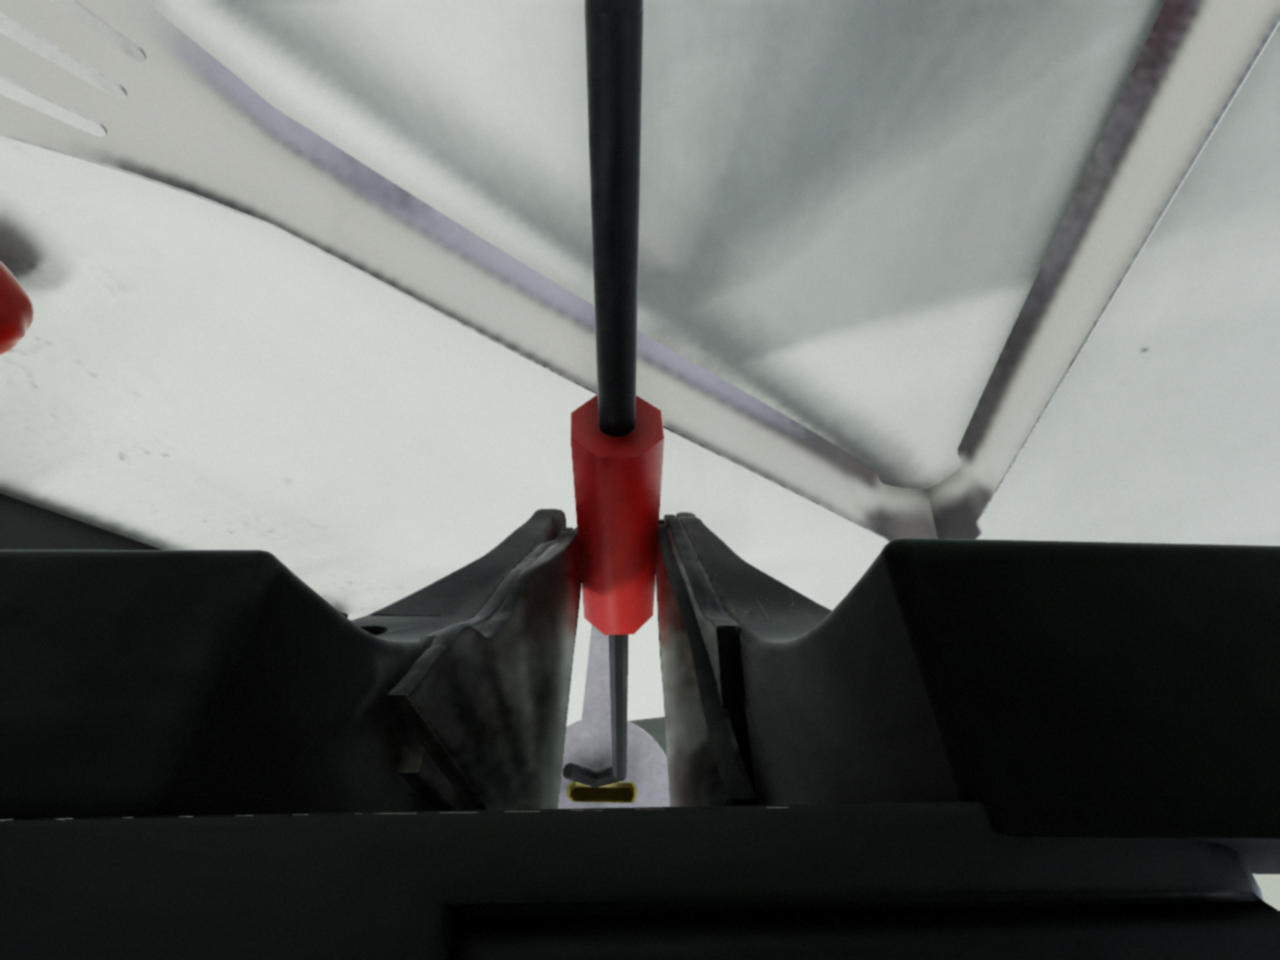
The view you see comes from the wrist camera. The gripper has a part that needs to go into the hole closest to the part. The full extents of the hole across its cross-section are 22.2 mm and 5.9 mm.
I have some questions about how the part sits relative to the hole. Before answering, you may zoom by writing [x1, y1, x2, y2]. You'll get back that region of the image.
[520, 710, 670, 860]
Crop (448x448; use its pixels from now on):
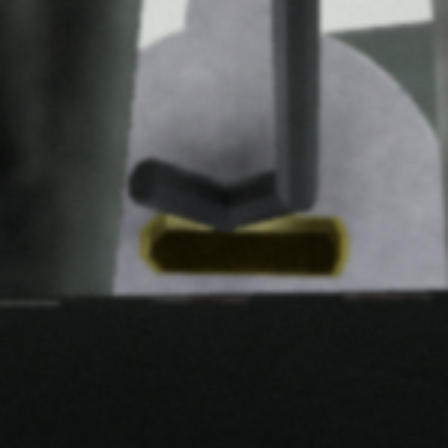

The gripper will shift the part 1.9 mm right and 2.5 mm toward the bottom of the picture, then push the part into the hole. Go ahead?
No. Tilt the part's back end 3° right and 10° toward the bottom of the picture, pivoting on its leading end. Turn it 3° clockwise, as seen from its back end. Then make that move, and slide it straight in.

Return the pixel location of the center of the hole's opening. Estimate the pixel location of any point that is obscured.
(244, 245)

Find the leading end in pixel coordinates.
(229, 215)

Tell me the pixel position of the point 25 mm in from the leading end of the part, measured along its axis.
(222, 133)

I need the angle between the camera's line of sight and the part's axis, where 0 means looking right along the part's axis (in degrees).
18°

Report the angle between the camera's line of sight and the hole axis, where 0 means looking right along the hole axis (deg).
7°

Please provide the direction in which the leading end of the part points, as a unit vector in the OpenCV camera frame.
[-0.02, 0.66, 0.75]

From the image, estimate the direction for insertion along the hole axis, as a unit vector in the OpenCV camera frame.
[-0.06, 0.51, 0.86]

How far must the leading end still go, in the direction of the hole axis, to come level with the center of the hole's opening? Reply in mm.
Unclear from nearly end-on: about 0 to 17 mm. A side view would settle it.

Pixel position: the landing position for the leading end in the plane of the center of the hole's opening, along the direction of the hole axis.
(228, 221)
